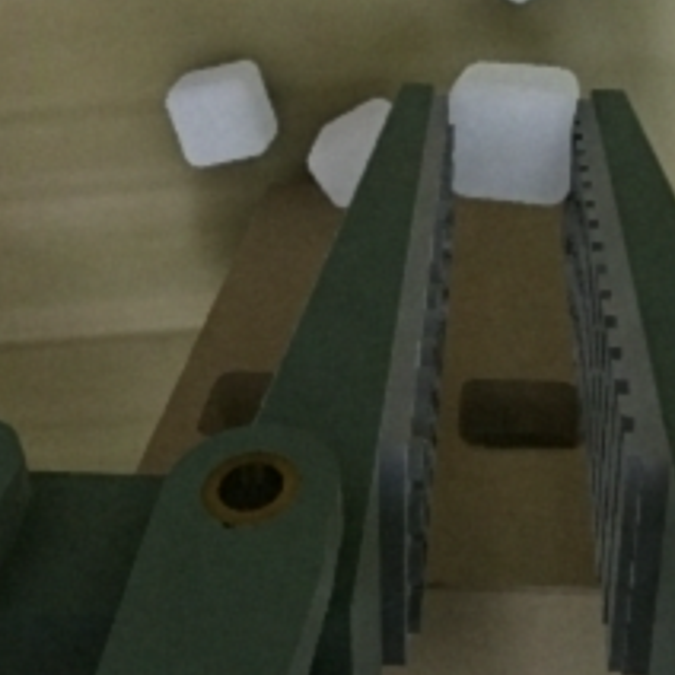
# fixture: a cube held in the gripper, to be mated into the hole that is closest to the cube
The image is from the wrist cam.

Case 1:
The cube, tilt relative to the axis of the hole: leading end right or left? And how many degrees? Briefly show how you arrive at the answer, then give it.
Leading end at x=511, y=187
10 mm back along its center line: x=514, y=118
If it were straight, that would be at x=513, y=120
The difference has a component of 0.3 px right
At about 7.52 px/mm, that's 0.3 / 7.52 = 0.0 mm
Its rear end leans asin(0.0 / 10) = 0° that way
So: 0 degrees

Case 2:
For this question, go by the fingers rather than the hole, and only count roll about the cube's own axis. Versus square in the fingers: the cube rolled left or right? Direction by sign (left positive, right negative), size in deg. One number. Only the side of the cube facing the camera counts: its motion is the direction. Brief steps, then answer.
Across its leading end, its midline runs from x=455, y=181 to x=569, y=193
Square in the fingers, that would run from x=454, y=185 to x=569, y=189
So it's rolled about 9° left
So: 9

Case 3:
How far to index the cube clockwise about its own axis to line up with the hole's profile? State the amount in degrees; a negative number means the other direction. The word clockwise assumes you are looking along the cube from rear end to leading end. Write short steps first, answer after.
Across its leading end, its midline runs from x=455, y=181 to x=569, y=193
Matched to the hole, that would run from x=454, y=185 to x=569, y=189
So it's rolled about 9° clockwise
So: -9

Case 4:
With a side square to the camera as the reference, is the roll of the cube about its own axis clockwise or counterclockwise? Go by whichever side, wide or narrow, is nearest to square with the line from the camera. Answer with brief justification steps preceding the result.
Across its leading end, its midline runs from x=455, y=181 to x=569, y=193
Square to the camera, that would run from x=454, y=185 to x=569, y=189
So it's rolled about 8° clockwise
So: clockwise

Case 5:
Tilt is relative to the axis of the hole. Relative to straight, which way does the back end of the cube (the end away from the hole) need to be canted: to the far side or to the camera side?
Camera side

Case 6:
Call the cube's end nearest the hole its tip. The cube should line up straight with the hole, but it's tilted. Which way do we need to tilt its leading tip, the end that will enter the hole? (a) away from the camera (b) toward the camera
a

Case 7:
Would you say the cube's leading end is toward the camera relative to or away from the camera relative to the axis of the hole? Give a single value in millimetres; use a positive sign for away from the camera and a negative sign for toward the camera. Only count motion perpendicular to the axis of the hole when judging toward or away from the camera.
6.9

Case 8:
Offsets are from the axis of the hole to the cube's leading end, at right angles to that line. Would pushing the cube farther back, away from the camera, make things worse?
Yes

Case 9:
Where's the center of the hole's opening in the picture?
x=520, y=412

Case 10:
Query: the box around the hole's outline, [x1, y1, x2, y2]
[456, 377, 586, 450]

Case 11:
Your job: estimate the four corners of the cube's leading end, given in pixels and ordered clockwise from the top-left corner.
x=464, y=164, x=573, y=175, x=565, y=212, x=445, y=200

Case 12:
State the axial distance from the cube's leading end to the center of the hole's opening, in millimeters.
31.7

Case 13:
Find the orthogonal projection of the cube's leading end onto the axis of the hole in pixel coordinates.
x=527, y=213

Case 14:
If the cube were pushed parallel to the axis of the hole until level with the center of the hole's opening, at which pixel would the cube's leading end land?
x=506, y=379
